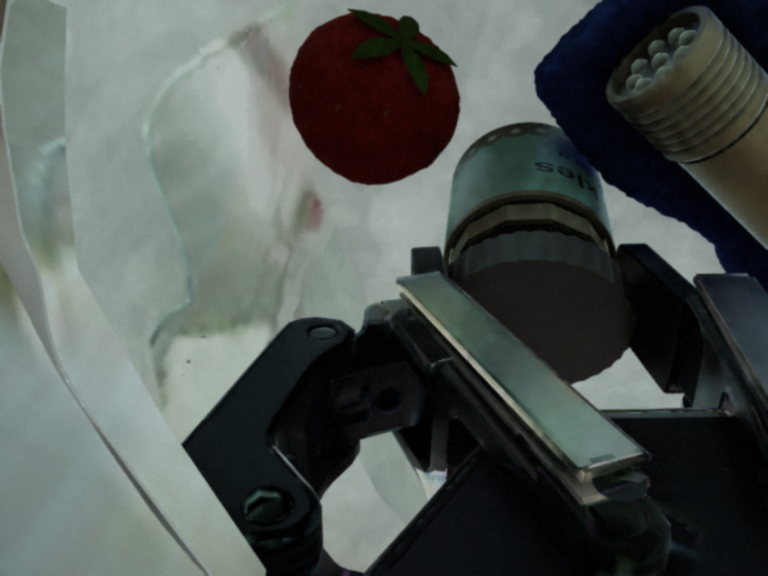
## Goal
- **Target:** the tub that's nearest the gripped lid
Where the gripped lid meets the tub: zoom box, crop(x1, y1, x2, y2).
crop(400, 150, 700, 450)
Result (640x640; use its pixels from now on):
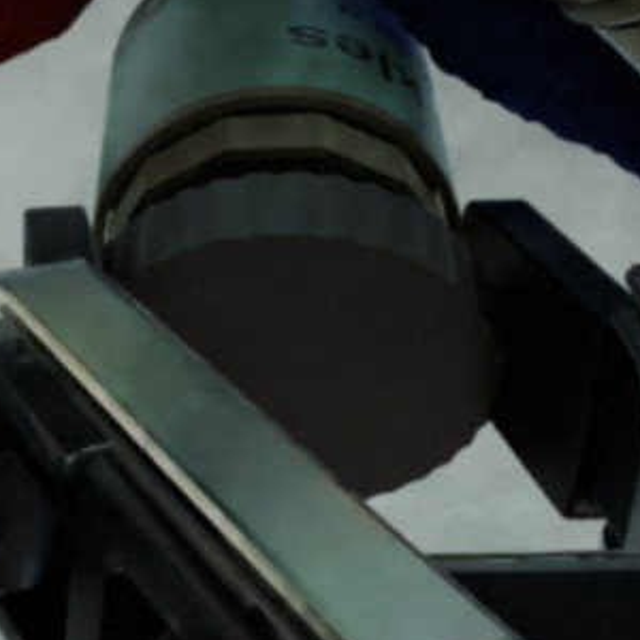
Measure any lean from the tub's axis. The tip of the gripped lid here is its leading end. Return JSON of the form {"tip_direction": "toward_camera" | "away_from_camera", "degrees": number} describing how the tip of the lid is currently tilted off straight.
{"tip_direction": "toward_camera", "degrees": 5.7}
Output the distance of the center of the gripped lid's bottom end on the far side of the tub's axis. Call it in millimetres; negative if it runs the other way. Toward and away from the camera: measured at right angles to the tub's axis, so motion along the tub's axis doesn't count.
-1
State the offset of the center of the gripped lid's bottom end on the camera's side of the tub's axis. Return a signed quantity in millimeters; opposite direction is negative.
1
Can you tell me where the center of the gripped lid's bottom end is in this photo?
[277, 325]
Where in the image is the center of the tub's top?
[273, 288]
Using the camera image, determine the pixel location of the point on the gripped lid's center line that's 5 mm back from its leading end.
[278, 356]
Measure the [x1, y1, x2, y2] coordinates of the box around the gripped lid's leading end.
[75, 170, 491, 450]
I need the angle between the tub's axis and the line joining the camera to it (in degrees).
39.5 degrees
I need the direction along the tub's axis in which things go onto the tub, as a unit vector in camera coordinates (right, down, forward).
[0.14, -0.64, 0.76]
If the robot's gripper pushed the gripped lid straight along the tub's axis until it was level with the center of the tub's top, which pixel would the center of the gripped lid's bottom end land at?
[276, 284]
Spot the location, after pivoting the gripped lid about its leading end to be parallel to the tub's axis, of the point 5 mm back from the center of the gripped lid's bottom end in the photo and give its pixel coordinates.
[279, 353]
